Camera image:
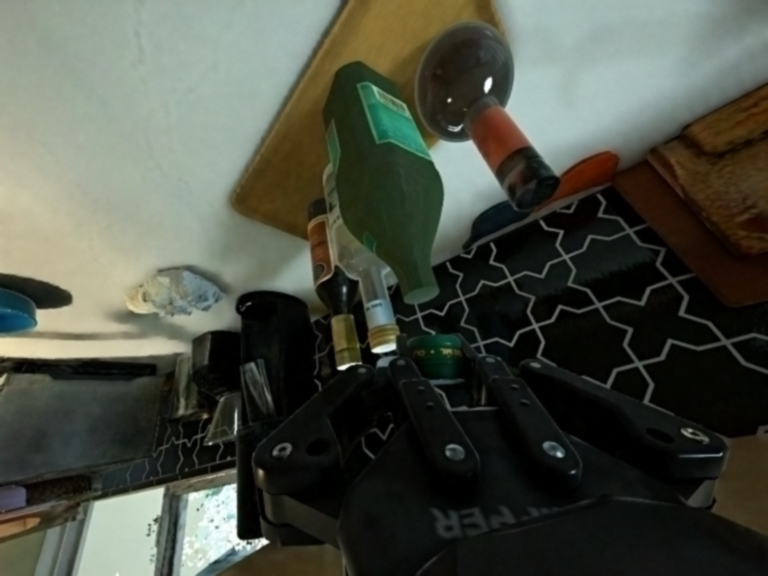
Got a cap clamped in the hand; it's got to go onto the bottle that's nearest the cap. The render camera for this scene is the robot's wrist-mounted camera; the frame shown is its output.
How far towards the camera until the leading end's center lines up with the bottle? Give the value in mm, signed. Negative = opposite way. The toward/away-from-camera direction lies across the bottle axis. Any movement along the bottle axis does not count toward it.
-9.6

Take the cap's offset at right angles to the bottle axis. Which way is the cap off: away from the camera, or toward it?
toward

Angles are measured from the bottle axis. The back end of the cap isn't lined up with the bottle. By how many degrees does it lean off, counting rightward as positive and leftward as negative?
-11°

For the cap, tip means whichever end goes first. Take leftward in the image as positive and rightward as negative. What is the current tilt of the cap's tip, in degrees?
-11°

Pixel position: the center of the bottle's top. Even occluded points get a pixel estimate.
[421, 295]

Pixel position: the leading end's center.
[432, 340]

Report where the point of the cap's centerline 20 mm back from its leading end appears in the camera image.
[436, 376]

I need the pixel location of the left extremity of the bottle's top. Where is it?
[403, 301]

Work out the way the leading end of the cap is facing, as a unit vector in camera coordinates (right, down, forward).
[-0.02, -0.90, 0.43]

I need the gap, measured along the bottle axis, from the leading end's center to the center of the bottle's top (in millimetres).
33.7 mm

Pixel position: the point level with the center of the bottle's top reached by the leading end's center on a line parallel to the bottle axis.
[416, 291]
